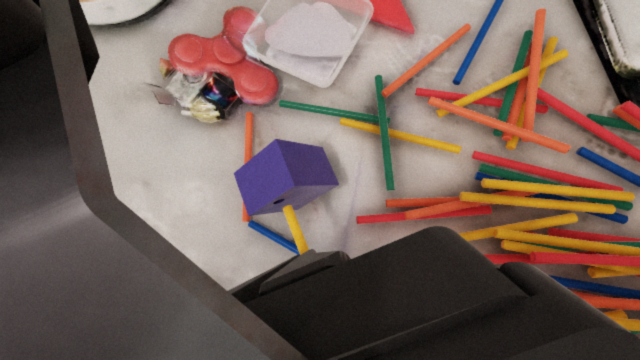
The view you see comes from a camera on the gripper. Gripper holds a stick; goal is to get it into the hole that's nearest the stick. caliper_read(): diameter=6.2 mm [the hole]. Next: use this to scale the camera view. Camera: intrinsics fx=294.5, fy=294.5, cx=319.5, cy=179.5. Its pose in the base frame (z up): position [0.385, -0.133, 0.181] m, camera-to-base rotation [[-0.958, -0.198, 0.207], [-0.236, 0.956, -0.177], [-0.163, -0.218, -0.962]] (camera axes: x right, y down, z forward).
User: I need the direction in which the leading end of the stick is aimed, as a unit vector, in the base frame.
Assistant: [0.61, -0.79, -0.07]
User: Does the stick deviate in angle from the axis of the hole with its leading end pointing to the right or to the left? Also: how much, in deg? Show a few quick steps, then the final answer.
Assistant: Leading end at (286, 206)
20 mm back along its center line: (301, 244)
If it were straight, that would be at (301, 244)
The difference has a component of 0.0 px to the left
At about 2.1 px/mm, that's 0.0 / 2.1 = 0.0 mm
Its back end leans asin(0.0 / 20) = 0° that way
So: 0°
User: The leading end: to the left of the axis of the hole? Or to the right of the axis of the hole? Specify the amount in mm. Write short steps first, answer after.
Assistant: Leading end at (286, 206), hole at (278, 201)
Gap along the axis ≈ 4.5 mm
Pushed straight in, it lands at (283, 198)
Its miss has a component of 5.5 px to the right
Scale that way ≈ 1.99 px/mm
Offset = 5.5 / 1.99 = 2.8 mm
So: 2.8 mm right
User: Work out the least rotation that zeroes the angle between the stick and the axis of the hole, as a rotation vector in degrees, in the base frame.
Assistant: [-3, -2, -1]
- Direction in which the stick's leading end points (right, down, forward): [-0.38, -0.86, 0.33]
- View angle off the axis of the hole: 75°
